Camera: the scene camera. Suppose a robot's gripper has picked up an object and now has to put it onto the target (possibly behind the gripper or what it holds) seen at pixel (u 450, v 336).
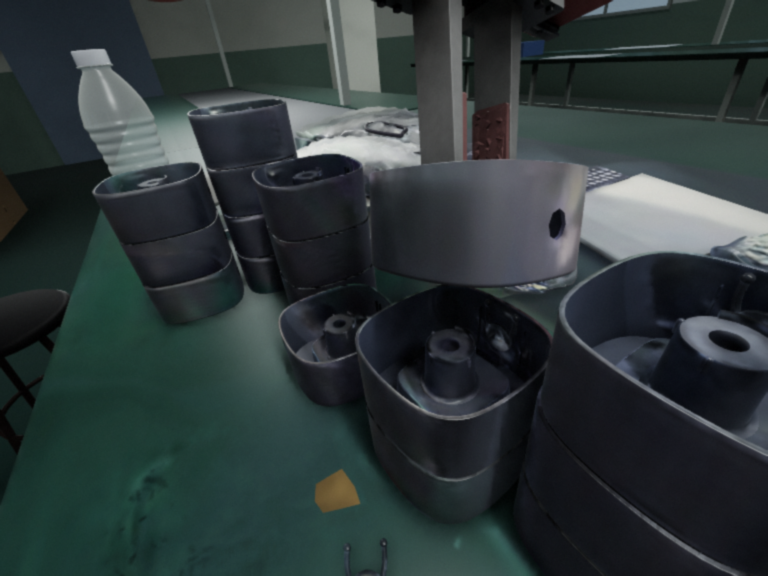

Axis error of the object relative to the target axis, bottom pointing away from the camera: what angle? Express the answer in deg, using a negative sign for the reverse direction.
-20.8
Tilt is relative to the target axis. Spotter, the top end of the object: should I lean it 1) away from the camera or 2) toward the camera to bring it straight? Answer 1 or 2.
2
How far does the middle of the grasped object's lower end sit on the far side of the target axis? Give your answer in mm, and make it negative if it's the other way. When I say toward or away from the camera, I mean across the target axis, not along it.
18
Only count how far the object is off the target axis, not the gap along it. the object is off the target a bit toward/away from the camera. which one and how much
away, 18 mm
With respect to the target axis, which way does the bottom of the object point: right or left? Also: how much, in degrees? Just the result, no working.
0.0 degrees
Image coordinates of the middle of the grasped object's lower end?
(468, 266)
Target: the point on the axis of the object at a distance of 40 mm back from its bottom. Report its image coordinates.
(472, 178)
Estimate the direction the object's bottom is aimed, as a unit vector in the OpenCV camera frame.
[0.01, 0.97, 0.23]
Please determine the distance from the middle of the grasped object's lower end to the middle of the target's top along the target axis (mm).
28 mm
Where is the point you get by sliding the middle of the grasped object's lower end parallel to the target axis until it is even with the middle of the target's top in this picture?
(466, 314)
